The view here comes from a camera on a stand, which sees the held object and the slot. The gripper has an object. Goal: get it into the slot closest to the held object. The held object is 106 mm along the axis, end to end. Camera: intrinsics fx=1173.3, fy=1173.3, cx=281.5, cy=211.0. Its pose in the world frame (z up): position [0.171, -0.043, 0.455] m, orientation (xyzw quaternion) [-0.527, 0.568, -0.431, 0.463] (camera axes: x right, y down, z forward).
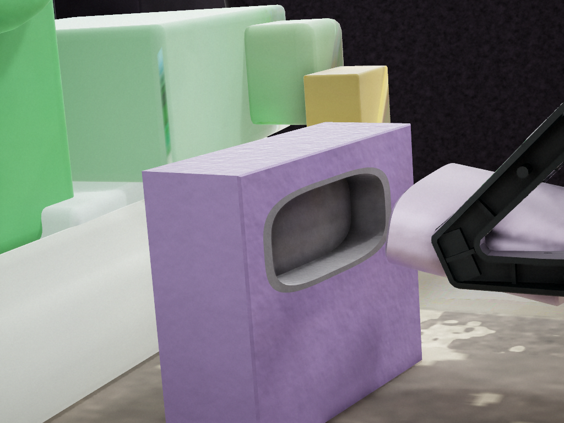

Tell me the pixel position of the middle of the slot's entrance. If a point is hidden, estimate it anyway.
(332, 226)
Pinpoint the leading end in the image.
(419, 209)
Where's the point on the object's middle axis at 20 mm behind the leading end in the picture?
(491, 226)
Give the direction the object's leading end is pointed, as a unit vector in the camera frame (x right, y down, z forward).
[-0.89, -0.22, 0.40]
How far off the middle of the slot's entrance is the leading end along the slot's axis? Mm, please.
19 mm
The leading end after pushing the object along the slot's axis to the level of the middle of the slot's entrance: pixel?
(358, 205)
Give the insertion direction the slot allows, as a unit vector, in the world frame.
[0.58, 0.81, 0.00]
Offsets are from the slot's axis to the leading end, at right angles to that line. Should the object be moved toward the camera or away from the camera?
toward the camera
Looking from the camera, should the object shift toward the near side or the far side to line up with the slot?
Near side
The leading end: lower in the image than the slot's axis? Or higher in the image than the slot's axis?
Higher
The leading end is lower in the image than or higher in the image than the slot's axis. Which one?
Higher
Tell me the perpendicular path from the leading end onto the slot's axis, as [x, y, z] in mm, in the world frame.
[-11.1, 7.9, -3.0]
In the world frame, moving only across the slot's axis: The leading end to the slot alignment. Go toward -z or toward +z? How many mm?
-z, 3 mm
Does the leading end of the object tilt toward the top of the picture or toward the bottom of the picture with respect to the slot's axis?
Up
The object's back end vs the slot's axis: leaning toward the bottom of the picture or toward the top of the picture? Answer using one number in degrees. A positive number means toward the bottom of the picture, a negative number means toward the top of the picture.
9.2
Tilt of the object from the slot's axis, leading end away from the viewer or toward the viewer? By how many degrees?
Toward, 10.9°
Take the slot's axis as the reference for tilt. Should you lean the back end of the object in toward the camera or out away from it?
toward
